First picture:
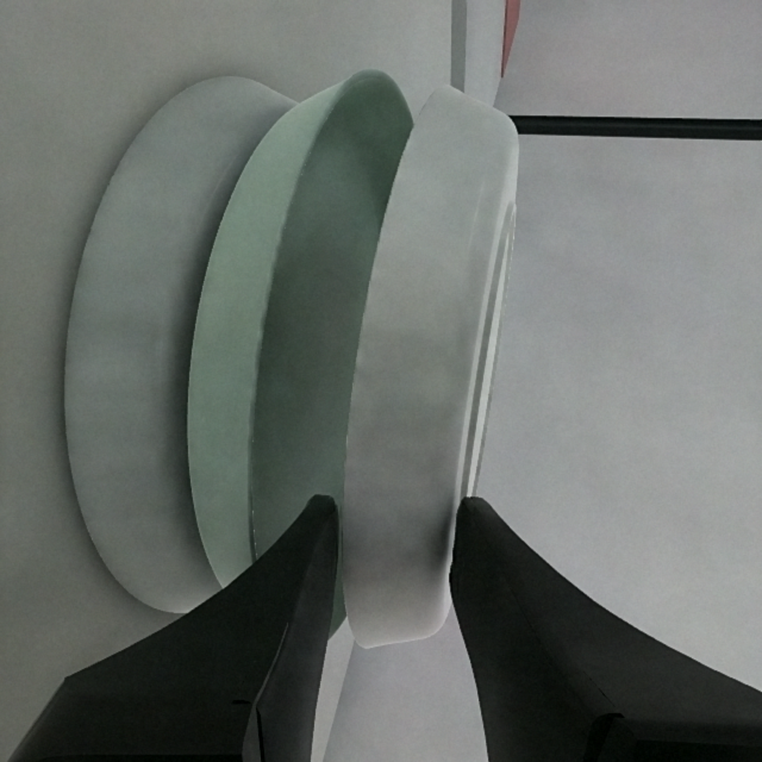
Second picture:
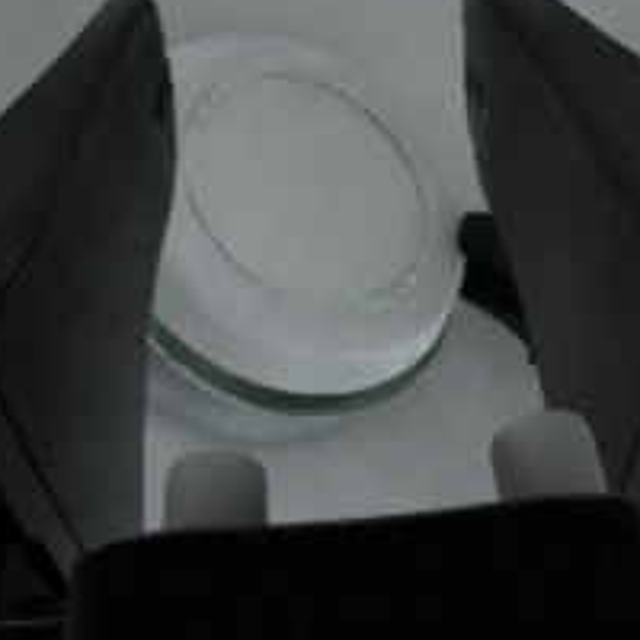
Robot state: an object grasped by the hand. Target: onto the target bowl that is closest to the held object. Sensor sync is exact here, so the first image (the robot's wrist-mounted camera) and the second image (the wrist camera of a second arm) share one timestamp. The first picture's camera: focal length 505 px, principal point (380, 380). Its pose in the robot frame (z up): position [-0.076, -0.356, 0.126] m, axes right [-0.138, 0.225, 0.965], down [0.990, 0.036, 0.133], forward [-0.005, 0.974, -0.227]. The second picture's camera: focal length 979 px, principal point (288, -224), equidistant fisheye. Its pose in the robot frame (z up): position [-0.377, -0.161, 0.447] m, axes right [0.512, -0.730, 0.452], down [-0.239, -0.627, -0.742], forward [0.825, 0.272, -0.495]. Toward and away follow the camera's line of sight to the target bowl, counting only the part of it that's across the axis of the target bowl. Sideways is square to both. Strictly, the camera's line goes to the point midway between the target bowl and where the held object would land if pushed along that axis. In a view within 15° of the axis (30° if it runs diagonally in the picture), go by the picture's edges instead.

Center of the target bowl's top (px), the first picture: (377, 370)
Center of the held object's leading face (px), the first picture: (426, 373)
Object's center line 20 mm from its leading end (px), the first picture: (481, 381)
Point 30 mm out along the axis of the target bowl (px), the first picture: (460, 381)
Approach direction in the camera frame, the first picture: [-0.96, -0.13, 0.23]
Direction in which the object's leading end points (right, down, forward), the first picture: [-0.96, -0.15, 0.24]
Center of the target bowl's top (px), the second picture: (289, 233)
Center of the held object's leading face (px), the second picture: (288, 205)
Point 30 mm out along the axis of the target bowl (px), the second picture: (319, 204)
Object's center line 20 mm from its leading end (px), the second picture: (310, 184)
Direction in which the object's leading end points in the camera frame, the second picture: [-0.47, 0.74, 0.49]
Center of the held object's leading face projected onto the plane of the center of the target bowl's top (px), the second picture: (272, 221)
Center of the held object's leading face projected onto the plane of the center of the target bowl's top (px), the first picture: (383, 368)

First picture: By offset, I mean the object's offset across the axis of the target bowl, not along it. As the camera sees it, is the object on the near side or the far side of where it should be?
the far side

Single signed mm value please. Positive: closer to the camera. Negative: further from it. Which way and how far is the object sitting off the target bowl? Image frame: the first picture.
-9.4

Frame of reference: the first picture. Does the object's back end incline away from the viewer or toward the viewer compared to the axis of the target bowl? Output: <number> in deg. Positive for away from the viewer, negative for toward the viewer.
-1

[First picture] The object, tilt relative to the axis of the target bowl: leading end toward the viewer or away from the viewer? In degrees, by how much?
Away, 1°

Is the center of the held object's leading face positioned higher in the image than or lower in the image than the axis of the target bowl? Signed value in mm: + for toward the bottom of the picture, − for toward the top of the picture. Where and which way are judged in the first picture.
-1.1

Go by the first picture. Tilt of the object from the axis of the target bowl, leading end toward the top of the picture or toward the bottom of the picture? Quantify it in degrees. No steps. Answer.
Up, 1°

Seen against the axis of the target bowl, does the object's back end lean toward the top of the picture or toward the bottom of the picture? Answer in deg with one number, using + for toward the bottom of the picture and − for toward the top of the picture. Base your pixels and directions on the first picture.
1
